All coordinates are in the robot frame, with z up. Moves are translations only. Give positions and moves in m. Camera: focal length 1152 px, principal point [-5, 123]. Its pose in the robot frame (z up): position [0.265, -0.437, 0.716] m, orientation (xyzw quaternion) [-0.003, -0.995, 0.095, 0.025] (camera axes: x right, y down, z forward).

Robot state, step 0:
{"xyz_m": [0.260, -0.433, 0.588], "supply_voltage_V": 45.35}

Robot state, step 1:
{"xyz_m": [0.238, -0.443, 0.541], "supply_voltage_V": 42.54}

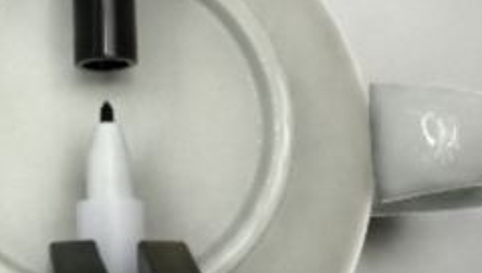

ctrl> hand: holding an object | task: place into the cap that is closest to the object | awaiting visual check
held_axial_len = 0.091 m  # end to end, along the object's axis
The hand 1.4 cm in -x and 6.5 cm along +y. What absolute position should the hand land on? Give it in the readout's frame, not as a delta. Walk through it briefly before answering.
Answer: Now at [0.238, -0.443, 0.541]
Move by [-0.014, 0.065, 0.000]
x: 0.238 - 0.014 = 0.224
y: -0.443 + 0.065 = -0.378
z: 0.541 + 0.000 = 0.541
Final answer: [0.224, -0.378, 0.541]

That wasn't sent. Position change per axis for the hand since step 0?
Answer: [-0.022, -0.010, -0.047]
